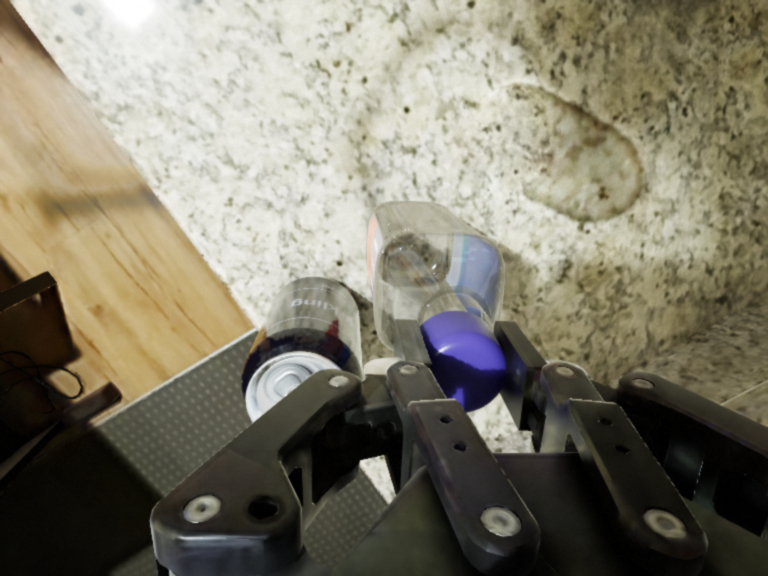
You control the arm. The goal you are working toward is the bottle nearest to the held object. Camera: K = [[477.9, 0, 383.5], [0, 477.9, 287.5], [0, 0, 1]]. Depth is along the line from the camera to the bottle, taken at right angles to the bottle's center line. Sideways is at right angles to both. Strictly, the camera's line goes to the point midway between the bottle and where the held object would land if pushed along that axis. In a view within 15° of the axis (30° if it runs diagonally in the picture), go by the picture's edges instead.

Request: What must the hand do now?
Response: Tilt the held object's tail end 2.9° toward the camera, pivoting on its leading end. Shift the held object 5.6 mm right and 3.1 mm away from the camera. Then guide it straight on.
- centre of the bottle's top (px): [462, 336]
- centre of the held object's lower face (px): [451, 349]
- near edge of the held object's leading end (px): [433, 315]
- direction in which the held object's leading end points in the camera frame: [-0.07, -0.36, 0.93]
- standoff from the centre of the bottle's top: 11.6 mm
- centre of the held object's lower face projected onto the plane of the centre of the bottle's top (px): [445, 336]
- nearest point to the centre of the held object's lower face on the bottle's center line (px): [469, 349]
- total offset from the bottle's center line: 6.4 mm
